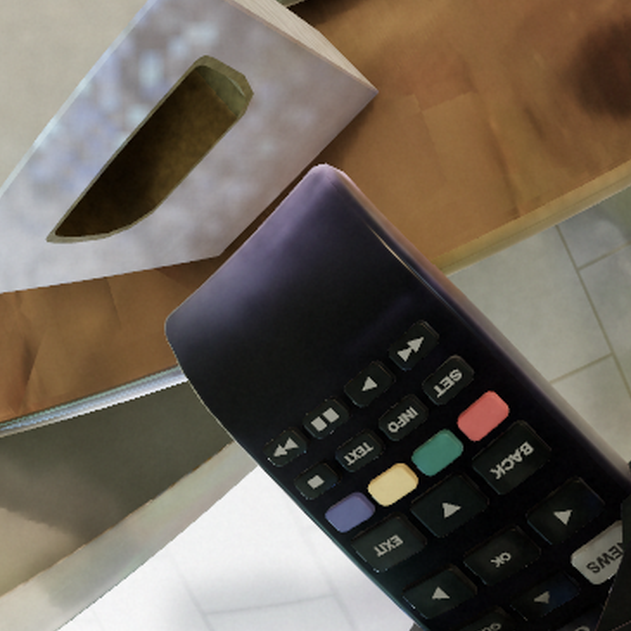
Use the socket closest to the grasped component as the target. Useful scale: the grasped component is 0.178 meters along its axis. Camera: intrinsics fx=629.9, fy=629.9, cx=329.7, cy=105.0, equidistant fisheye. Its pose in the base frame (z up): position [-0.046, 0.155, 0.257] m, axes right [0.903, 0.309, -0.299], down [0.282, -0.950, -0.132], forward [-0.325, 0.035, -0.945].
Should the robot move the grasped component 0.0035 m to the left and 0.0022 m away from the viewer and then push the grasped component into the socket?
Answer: Yes. It's already straight, so go ahead.

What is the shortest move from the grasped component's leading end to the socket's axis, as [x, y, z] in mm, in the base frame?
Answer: [-1.9, -3.6, -0.7]

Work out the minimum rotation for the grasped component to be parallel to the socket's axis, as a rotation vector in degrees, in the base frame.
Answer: [0, 0, 0]

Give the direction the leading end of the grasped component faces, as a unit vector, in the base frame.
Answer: [-0.89, 0.46, 0.01]

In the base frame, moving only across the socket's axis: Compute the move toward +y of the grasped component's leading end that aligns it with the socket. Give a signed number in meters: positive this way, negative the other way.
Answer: -0.0036
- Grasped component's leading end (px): [248, 242]
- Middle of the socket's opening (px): [159, 161]
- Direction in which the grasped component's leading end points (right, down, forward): [-0.66, -0.69, 0.30]
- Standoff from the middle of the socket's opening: 0.0241 m
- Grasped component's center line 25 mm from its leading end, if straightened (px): [341, 348]
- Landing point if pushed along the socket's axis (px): [170, 146]
